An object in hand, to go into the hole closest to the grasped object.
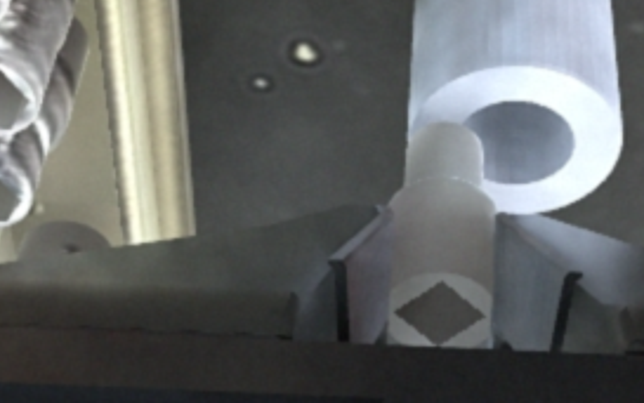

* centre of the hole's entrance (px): (515, 143)
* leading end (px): (444, 148)
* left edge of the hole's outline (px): (455, 143)
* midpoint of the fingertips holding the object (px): (440, 272)
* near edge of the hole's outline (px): (516, 100)
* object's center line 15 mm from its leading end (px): (441, 243)
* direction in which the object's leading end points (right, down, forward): [0.00, -0.56, 0.83]
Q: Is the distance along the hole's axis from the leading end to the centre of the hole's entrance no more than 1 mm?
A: yes
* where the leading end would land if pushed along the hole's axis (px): (445, 145)
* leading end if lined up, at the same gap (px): (515, 146)
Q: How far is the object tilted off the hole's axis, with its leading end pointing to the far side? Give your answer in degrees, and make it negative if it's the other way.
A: 6
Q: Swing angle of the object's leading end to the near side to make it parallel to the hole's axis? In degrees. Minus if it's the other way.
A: 6
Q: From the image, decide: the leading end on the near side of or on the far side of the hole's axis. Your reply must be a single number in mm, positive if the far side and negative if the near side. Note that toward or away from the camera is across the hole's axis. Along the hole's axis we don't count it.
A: 0.4
